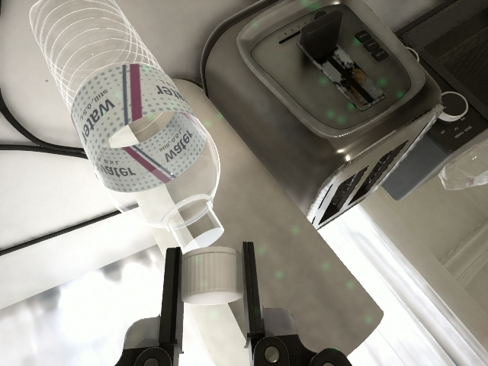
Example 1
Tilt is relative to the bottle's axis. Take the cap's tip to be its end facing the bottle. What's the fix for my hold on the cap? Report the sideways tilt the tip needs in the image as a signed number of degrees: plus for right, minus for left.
-26°

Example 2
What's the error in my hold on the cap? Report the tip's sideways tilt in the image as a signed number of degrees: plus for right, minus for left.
26°

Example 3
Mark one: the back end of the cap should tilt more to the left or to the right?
right

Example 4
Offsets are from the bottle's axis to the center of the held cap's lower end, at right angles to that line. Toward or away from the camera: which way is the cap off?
Toward the camera

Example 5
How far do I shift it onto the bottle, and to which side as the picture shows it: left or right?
1 mm to the right

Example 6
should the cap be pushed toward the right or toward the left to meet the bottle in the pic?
toward the right

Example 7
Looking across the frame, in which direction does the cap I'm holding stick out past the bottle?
To the left.

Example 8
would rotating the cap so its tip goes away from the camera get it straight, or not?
no
